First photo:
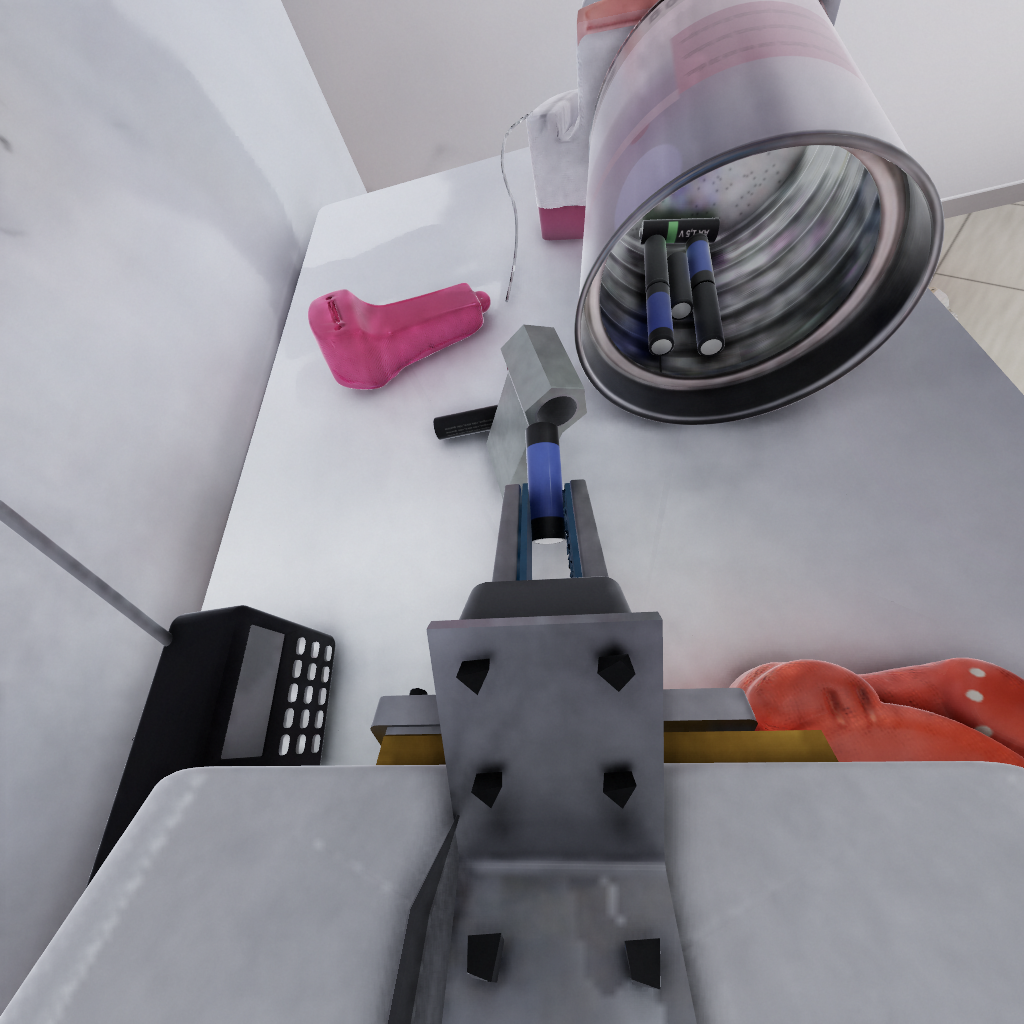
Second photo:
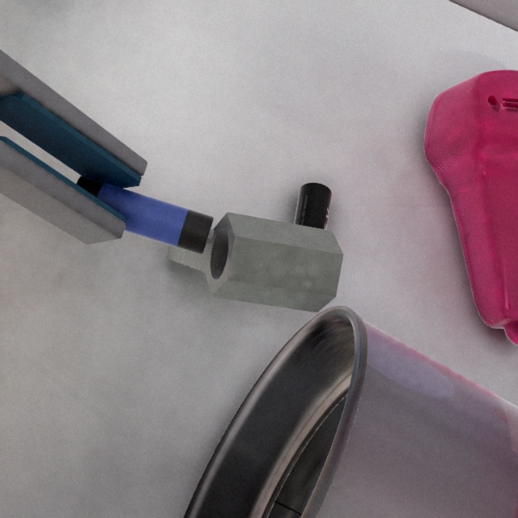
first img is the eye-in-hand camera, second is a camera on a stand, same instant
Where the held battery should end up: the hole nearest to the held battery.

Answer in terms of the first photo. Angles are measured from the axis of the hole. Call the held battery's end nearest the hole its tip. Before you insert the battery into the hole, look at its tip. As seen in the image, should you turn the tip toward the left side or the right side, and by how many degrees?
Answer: The left side, 17 degrees
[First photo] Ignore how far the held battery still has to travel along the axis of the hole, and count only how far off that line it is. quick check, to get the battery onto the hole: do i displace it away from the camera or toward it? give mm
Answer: toward the camera, 2.3 mm
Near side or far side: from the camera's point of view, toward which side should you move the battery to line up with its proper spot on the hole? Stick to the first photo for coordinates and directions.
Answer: Near side
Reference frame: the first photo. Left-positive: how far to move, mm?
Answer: -8.2 mm
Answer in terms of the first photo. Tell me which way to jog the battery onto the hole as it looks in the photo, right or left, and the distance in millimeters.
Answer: Right, 8.2 millimeters
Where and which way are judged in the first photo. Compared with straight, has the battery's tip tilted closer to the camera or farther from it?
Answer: Closer to the camera.
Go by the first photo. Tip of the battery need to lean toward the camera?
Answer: No
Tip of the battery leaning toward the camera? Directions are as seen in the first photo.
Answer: Yes
